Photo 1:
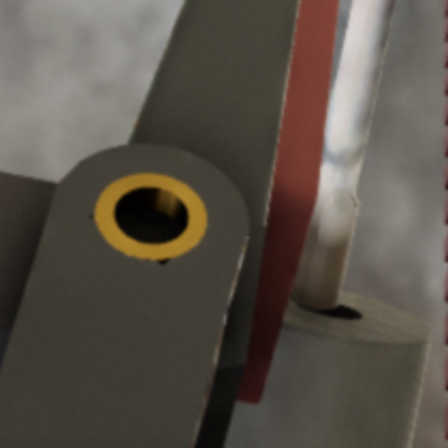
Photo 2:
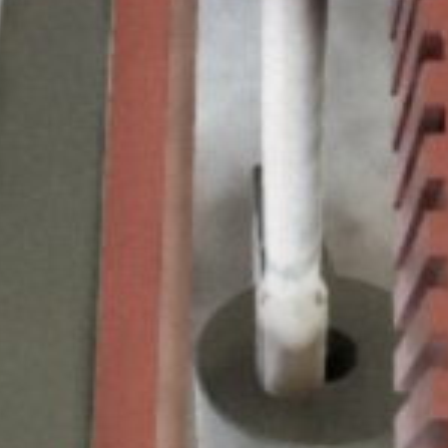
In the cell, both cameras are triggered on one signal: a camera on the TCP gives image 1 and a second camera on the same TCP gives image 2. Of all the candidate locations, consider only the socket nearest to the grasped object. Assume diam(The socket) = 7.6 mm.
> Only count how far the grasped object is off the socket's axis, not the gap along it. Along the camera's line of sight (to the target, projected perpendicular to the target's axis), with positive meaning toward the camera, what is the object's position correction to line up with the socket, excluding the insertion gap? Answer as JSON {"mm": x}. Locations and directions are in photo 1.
{"mm": -4.5}
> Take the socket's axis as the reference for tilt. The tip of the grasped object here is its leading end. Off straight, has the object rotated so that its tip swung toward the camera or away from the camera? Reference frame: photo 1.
Away from the camera
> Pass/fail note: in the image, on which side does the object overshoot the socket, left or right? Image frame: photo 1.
Left
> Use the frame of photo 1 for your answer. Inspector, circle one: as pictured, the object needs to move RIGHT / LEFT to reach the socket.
Right
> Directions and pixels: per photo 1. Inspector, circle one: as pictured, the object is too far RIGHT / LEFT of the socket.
Left
